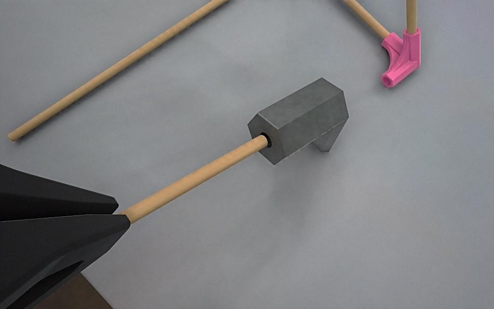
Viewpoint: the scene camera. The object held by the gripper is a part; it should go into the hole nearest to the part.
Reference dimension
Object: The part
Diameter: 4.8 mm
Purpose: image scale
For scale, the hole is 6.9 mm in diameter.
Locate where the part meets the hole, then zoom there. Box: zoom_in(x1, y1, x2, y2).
zoom_in(210, 70, 330, 190)
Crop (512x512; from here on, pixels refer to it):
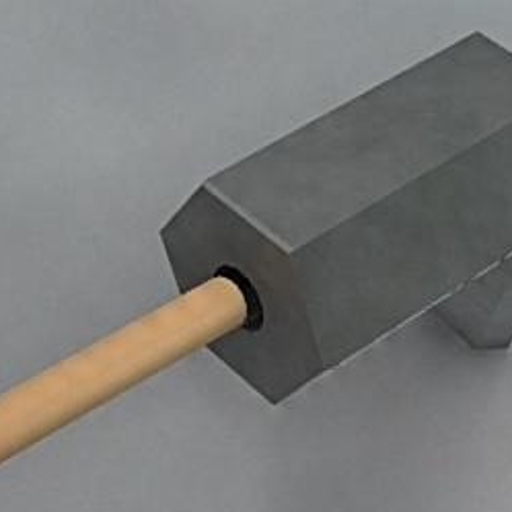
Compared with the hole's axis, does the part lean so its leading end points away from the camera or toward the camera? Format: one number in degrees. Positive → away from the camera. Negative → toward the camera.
6
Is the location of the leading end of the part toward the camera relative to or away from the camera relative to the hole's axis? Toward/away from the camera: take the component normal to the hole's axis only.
toward
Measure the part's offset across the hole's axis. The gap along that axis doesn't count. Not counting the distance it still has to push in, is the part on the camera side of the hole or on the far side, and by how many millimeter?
On the camera side, 2.9 mm.
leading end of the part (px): [229, 299]
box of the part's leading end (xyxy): [211, 275, 248, 323]
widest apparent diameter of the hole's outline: 75 px
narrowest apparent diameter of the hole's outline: 37 px
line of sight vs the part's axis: 55 deg
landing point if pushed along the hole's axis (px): [250, 287]
